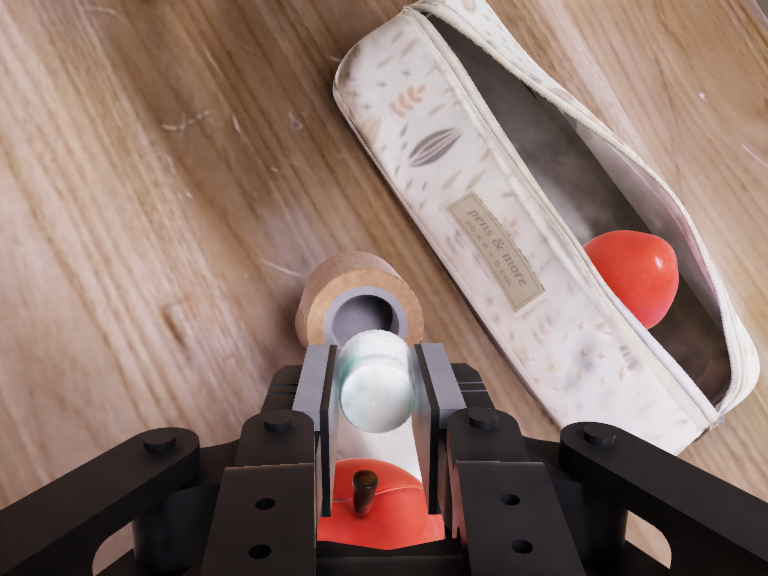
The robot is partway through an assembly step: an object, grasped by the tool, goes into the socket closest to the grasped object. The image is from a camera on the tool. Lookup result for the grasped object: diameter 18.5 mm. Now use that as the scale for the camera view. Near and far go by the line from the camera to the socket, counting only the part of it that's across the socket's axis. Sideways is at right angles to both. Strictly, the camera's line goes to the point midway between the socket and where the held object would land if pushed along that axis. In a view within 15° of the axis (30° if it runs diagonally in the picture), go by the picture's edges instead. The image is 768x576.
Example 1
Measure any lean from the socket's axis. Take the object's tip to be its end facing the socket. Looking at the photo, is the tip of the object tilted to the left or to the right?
To the right.
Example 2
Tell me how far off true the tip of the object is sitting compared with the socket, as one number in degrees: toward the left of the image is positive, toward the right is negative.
-6.6°
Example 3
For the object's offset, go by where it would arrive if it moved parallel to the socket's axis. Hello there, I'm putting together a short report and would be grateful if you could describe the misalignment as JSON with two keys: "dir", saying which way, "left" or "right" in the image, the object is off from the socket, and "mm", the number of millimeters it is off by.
{"dir": "left", "mm": 1.5}
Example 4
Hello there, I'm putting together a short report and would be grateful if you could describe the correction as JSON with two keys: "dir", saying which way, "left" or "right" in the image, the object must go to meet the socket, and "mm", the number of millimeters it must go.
{"dir": "right", "mm": 1.5}
